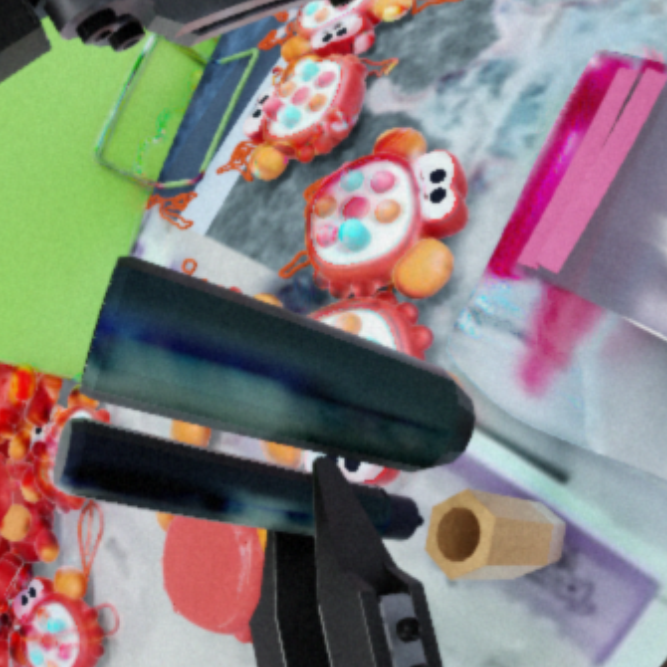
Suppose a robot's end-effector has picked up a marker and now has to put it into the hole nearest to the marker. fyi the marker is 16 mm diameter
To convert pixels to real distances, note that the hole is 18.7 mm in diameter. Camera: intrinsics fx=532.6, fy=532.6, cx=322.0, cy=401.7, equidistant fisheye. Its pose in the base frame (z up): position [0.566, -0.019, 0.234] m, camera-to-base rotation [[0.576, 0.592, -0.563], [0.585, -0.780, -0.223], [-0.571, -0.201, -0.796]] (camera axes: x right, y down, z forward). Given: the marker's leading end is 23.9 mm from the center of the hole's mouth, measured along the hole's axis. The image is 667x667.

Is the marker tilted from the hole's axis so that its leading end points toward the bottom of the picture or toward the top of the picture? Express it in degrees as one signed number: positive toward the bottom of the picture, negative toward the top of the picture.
1
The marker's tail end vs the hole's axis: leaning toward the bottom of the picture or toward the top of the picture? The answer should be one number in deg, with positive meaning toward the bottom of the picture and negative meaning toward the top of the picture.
-1
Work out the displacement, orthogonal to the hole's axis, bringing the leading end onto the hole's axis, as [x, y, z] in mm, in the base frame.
[-1.8, -4.9, -1.3]
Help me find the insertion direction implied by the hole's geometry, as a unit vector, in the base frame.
[0.27, 0.15, -0.95]
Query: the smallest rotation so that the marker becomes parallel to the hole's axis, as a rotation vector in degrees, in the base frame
[1, 0, 0]
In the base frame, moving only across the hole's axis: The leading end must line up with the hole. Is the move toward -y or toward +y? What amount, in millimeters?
-y, 4.9 mm
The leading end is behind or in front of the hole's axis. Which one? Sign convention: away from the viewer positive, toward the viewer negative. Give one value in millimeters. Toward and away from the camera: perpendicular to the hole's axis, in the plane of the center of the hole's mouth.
-4.6
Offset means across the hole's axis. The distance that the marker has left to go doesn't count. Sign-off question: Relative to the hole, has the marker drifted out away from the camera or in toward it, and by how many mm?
In toward the camera, 4.6 mm
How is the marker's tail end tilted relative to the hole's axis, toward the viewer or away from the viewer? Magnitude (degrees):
Toward, 1 deg
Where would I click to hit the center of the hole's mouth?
(457, 534)
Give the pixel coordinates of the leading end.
(421, 521)
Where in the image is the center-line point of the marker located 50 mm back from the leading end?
(281, 498)
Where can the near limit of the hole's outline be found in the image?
(480, 536)
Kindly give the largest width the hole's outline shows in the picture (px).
56 px
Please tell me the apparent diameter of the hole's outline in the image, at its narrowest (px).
43 px
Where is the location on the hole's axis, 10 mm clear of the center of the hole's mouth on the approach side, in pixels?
(438, 532)
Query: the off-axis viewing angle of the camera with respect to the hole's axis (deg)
38 deg
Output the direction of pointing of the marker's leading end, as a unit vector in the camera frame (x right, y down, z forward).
[0.77, 0.25, 0.59]
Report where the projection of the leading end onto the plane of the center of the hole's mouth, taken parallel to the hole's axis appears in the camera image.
(469, 527)
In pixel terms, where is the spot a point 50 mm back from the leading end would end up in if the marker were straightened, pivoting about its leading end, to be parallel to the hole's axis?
(278, 501)
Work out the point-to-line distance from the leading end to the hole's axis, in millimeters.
5.4 mm
